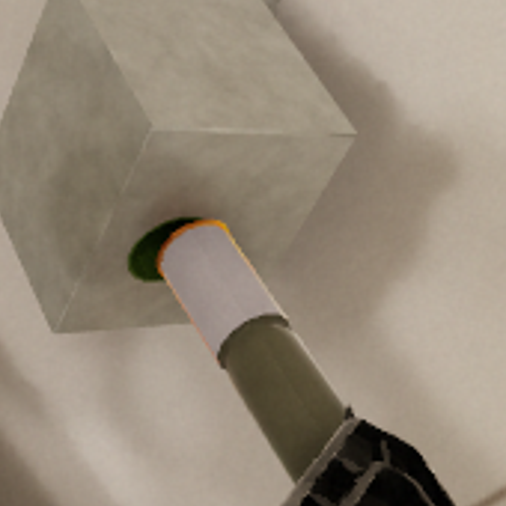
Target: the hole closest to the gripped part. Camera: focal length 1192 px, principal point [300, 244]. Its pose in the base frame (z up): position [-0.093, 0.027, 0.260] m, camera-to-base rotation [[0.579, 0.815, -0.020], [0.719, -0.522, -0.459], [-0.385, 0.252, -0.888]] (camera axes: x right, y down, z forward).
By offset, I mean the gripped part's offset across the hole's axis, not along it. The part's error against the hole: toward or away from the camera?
Toward
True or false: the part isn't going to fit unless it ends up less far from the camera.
False
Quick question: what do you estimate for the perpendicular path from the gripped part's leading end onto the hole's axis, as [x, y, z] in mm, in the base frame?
[0.5, -3.9, 0.8]
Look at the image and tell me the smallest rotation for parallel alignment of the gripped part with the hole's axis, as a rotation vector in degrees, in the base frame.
[2, 2, -4]
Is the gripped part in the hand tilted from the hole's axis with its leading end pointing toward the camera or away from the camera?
Away
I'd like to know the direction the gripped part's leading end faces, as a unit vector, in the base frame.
[-0.82, -0.27, -0.50]
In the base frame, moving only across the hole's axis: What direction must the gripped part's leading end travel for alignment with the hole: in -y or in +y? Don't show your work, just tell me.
-y
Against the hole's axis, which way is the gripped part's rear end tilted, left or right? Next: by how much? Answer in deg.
Right, 3°
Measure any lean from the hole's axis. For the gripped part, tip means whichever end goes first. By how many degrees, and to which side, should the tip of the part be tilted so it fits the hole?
3° to the right
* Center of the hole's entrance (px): [171, 249]
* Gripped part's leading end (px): [193, 250]
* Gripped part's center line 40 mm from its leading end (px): [291, 400]
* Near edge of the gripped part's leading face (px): [181, 227]
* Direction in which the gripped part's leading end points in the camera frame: [-0.48, -0.65, 0.59]
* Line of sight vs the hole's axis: 55°
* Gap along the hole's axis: 3.9 mm
